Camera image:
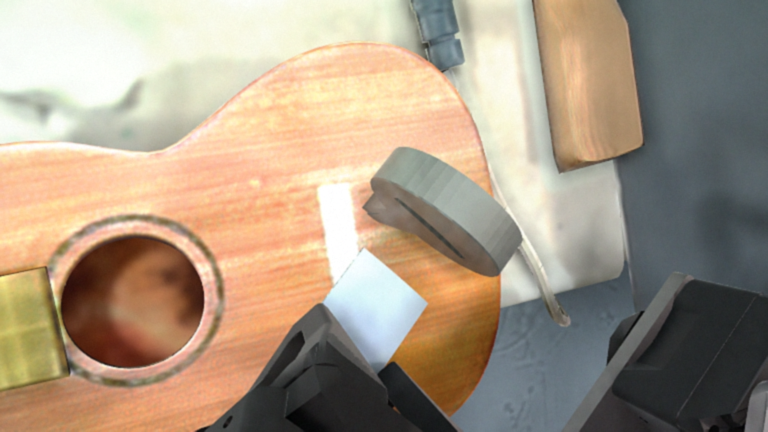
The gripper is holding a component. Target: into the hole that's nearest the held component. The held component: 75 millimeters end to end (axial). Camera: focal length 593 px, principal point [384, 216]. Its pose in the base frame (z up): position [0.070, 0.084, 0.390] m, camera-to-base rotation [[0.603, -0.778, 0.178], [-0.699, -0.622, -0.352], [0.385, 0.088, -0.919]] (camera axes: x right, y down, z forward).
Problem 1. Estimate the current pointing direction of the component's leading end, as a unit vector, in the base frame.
[1.00, -0.02, -0.07]
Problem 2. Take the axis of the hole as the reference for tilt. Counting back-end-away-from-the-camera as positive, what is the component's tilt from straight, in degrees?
-4 degrees
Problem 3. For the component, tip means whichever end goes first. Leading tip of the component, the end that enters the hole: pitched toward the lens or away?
Away
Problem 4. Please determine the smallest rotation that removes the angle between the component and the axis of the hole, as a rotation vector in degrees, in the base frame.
[0, -4, 1]
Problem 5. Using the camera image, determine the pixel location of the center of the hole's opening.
[432, 229]
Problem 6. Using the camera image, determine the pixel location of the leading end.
[396, 276]
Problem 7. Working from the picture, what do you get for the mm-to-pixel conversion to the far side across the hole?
0.5
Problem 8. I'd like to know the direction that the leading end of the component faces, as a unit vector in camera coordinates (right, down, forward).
[0.58, -0.77, 0.25]
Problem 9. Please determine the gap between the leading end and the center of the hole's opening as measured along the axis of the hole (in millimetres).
23 mm
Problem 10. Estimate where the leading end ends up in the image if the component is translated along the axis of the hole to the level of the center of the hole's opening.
[433, 226]
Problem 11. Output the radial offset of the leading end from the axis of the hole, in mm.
6 mm
